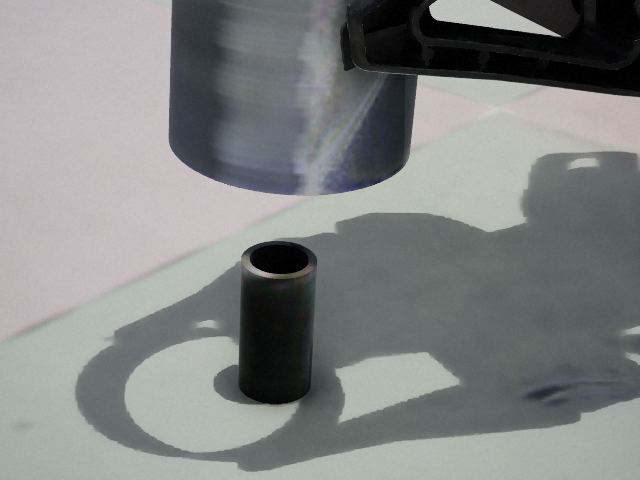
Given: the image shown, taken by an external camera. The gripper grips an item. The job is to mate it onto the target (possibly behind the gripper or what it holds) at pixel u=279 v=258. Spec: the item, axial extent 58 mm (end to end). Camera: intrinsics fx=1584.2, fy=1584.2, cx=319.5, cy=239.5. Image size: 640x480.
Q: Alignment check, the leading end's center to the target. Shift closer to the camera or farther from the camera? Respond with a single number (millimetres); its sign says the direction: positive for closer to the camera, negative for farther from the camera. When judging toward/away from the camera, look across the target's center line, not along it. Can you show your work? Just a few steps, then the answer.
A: Leading end at (289, 142), target at (279, 258)
Gap along the axis ≈ 32.5 mm
Pushed straight on, it lands at (284, 268)
Its miss has a component of 9.8 px closer to the camera
Scale that way ≈ 2.12 px/mm
Offset = 9.8 / 2.12 = 4.6 mm
So: -4.6
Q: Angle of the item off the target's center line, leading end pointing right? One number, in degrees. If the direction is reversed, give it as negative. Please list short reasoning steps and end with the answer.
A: Leading end at (289, 142)
30 mm back along its center line: (297, 15)
If it were straight, that would be at (295, 15)
The difference has a component of 2.6 px right
At about 4.66 px/mm, that's 2.6 / 4.66 = 0.6 mm
Its top leans asin(0.6 / 30) = 1° that way, so its leading end points left
So: -1
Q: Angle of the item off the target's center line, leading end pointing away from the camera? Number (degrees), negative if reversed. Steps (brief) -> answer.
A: If it were straight, the item would be seen about 65° from end-on
It's seen about 66° from end-on
Its top leans 66 - 65 = 1° farther from the camera, so its leading end points closer to the camera
So: -1
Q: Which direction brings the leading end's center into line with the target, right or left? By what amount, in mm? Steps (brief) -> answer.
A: Leading end at (289, 142), target at (279, 258)
Gap along the axis ≈ 32.5 mm
Pushed straight on, it lands at (284, 268)
Its miss has a component of 5.3 px right
Scale that way ≈ 4.26 px/mm
Offset = 5.3 / 4.26 = 1.2 mm
So: left, 1.2 mm
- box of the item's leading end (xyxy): [169, 95, 410, 196]
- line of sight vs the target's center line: 60°
